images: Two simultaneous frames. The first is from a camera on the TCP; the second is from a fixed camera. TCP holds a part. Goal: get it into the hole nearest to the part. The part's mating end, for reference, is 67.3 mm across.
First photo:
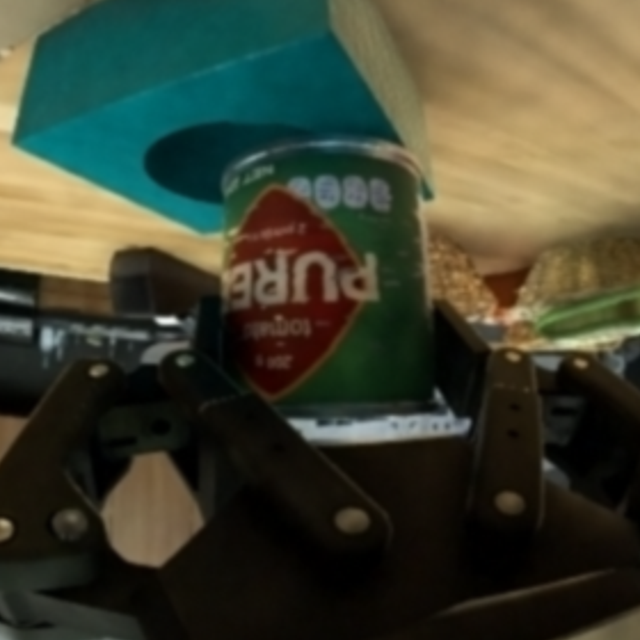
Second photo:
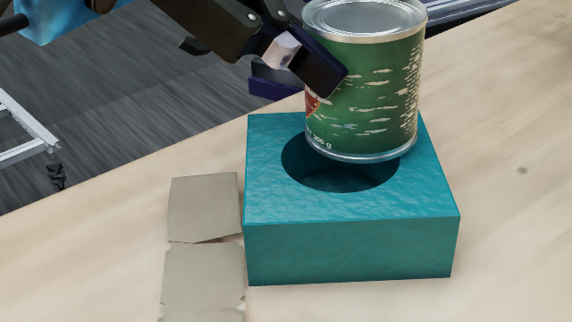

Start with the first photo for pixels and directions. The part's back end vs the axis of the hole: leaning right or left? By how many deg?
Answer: Right, 1°
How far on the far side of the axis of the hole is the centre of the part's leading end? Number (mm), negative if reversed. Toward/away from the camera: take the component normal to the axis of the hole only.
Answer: 3.6
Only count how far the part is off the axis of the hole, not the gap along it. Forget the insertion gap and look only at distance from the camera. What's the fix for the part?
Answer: Move it toward the camera.
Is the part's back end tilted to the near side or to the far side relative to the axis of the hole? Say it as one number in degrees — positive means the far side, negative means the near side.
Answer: -1
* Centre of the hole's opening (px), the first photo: (246, 171)
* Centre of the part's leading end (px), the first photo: (322, 181)
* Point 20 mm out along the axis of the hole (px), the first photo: (245, 229)
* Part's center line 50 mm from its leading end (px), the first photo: (326, 331)
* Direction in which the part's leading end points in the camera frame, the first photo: [0.03, -0.95, 0.32]
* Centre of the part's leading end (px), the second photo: (360, 132)
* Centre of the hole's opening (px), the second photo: (340, 155)
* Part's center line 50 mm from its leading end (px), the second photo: (362, 55)
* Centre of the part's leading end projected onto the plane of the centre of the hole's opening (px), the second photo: (360, 134)
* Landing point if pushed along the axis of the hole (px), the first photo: (322, 175)
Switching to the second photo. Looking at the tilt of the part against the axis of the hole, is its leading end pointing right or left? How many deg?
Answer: Right, 1°
